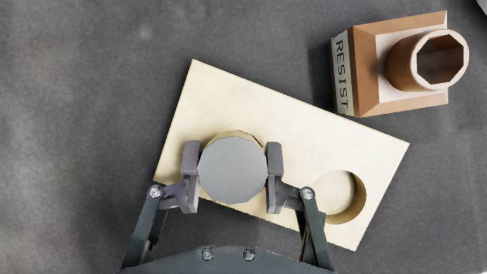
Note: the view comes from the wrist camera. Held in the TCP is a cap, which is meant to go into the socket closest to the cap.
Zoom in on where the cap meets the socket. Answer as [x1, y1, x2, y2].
[170, 90, 310, 230]
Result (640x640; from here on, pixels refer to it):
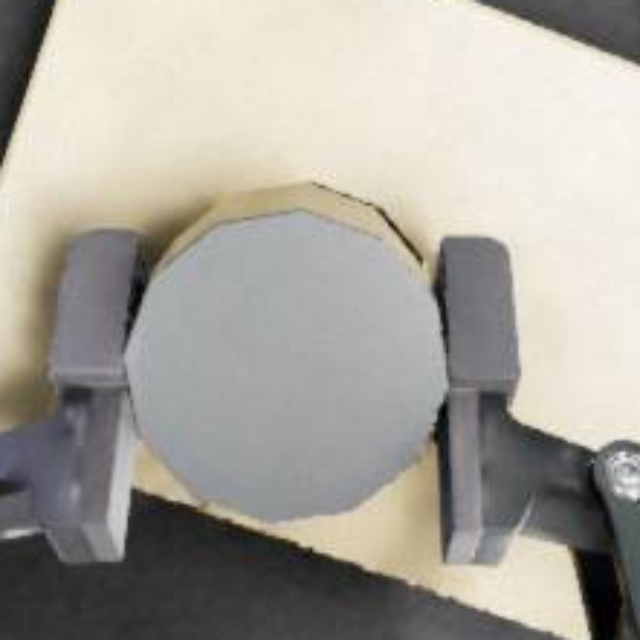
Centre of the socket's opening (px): x=296, y=321
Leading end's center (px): x=291, y=319
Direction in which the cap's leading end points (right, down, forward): [-0.01, -0.16, 0.99]
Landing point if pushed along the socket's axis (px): x=294, y=299

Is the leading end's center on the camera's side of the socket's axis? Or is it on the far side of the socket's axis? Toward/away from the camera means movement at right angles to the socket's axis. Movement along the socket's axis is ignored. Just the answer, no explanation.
Camera's side

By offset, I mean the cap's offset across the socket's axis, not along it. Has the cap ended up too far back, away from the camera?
No
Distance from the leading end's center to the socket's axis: 3.0 mm
